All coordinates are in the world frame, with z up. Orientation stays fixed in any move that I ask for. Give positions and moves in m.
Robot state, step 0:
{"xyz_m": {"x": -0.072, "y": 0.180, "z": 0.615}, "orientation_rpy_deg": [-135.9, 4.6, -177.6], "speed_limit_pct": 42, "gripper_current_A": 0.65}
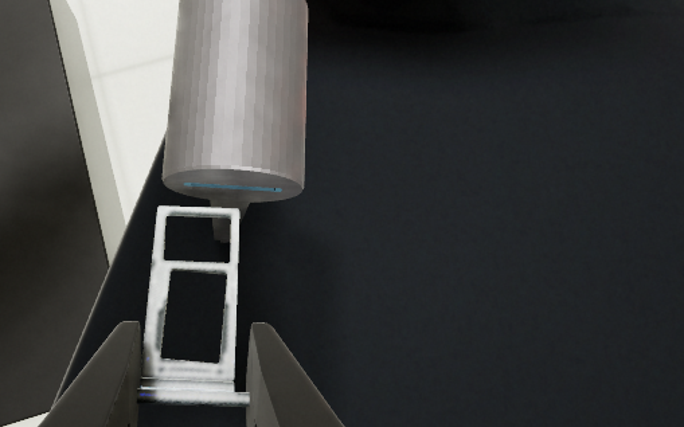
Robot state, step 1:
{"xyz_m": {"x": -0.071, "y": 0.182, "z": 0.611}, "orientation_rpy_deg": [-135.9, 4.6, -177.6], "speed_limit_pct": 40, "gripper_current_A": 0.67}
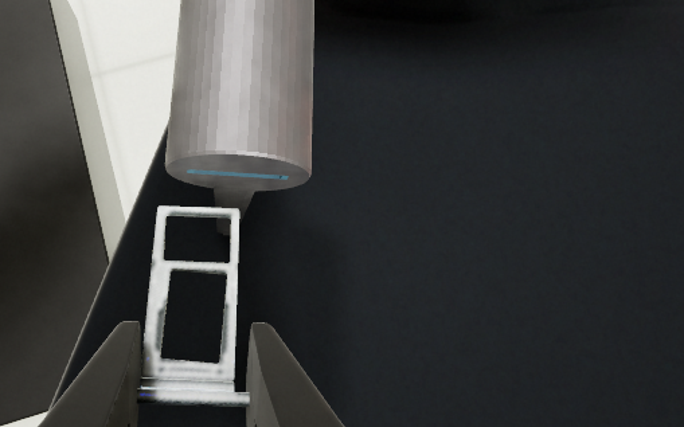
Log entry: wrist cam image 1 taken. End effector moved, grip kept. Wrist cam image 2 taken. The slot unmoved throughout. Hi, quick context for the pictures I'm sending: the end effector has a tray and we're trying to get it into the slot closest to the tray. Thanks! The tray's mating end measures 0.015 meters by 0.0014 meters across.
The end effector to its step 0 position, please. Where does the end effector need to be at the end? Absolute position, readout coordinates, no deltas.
{"x": -0.072, "y": 0.180, "z": 0.615}
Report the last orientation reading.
[-135.9, 4.6, -177.6]
